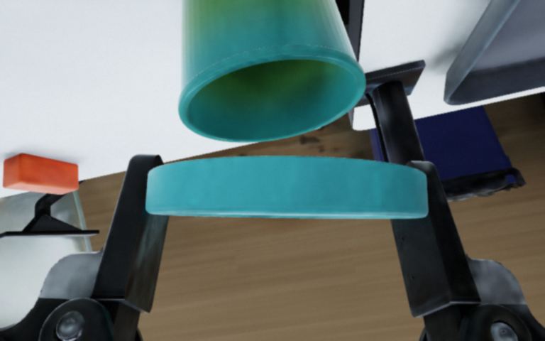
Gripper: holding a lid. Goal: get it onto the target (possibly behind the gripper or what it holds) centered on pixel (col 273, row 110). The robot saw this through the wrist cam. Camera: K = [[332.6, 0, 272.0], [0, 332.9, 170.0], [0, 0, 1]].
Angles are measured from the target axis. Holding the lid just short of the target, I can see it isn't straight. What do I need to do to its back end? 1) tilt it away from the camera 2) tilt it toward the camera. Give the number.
2
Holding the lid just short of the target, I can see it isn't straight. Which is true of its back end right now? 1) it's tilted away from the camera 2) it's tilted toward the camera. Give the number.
1
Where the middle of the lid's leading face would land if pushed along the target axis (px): [268, 82]
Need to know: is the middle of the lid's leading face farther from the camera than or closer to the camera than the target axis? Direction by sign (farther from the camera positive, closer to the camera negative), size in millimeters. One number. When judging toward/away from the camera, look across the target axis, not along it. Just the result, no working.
-20
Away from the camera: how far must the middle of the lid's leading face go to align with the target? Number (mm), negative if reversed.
20
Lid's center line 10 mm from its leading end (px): [284, 216]
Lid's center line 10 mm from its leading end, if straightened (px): [290, 215]
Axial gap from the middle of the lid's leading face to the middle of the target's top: 31 mm
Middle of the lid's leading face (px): [284, 180]
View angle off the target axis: 65.5°
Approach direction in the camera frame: [-0.16, -0.96, 0.25]
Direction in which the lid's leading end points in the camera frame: [0.02, -0.99, 0.15]
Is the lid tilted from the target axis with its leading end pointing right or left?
Right
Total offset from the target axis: 20 mm
